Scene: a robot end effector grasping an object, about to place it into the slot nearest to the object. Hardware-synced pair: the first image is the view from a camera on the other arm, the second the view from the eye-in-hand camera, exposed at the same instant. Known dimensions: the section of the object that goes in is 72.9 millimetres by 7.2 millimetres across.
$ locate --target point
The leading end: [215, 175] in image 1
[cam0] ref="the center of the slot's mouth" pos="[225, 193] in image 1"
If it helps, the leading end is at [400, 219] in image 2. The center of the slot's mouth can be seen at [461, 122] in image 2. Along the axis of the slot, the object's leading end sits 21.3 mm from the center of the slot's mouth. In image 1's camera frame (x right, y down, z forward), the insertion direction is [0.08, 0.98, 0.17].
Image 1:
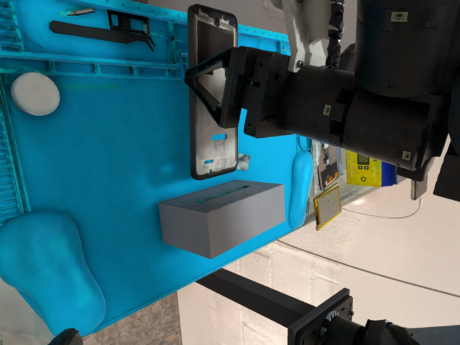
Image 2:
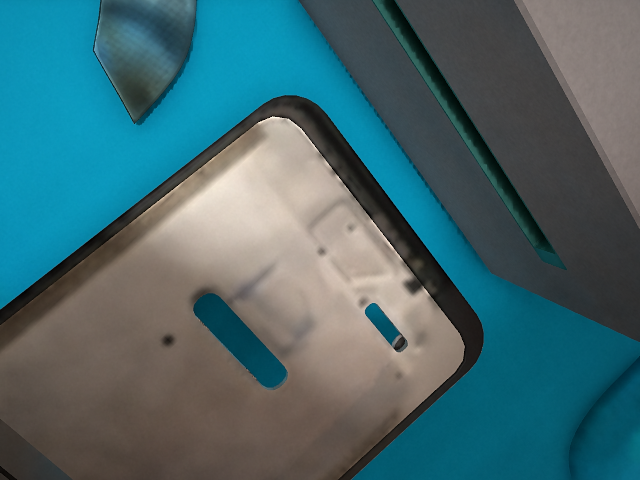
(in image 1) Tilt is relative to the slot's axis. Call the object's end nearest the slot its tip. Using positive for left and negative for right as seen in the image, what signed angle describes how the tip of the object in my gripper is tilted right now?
3.6°
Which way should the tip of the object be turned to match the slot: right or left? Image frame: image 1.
Right
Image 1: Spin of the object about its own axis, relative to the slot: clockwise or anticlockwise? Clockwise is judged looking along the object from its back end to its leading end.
anticlockwise
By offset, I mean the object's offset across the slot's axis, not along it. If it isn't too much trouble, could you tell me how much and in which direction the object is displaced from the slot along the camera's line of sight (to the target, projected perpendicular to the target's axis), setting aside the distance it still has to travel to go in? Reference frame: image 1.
3.5 mm toward the camera
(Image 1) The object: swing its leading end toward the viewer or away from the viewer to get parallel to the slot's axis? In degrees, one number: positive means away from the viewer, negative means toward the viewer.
-1.1
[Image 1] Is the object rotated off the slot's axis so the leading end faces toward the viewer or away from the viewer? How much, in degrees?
away, 1.1°
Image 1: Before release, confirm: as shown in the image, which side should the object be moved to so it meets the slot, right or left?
Right
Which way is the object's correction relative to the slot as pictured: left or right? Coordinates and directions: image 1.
Right
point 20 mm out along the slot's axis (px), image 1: [224, 175]
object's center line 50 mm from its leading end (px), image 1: [214, 129]
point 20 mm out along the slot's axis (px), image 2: [389, 186]
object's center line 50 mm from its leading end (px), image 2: [219, 379]
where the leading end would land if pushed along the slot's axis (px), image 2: [473, 154]
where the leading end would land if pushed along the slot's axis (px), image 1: [217, 194]
